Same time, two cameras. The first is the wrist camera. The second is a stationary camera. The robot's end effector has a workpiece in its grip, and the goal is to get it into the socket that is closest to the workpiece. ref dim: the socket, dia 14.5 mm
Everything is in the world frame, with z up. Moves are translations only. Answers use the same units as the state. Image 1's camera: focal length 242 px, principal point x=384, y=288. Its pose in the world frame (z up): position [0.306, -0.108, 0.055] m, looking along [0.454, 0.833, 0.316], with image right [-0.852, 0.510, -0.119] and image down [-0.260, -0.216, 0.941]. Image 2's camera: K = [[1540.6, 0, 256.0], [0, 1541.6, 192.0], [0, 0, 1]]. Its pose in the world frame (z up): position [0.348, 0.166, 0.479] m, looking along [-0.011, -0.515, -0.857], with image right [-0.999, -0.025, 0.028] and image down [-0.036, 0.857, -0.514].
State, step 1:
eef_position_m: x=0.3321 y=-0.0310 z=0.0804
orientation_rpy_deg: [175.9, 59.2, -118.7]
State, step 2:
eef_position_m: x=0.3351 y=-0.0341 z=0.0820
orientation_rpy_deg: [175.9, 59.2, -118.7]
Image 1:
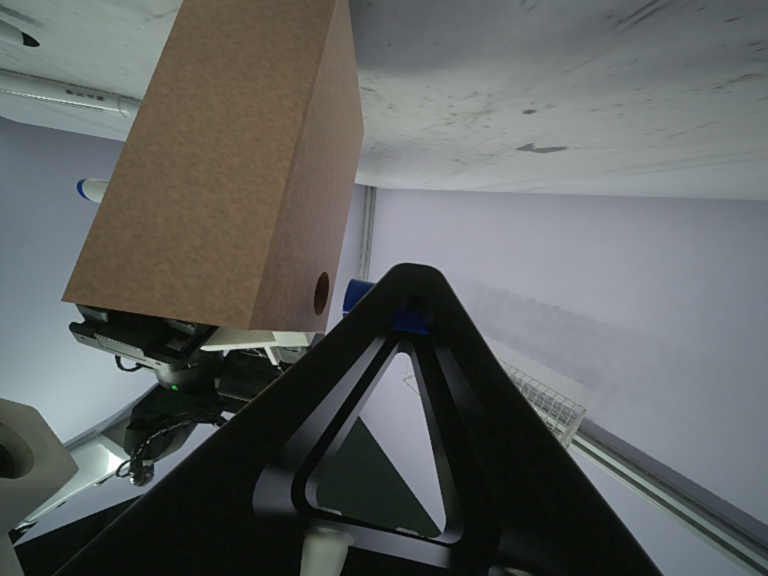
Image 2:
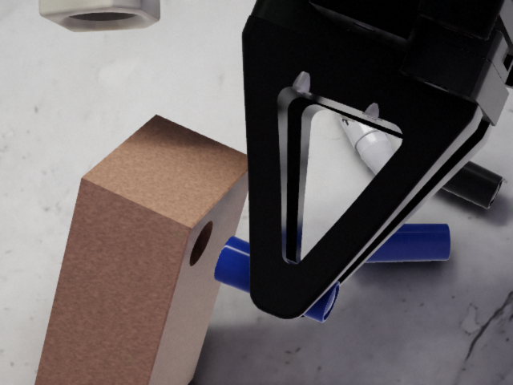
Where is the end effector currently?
x=0.3351 y=-0.0341 z=0.0820
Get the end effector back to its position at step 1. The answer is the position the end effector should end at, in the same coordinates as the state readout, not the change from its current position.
x=0.3321 y=-0.0310 z=0.0804
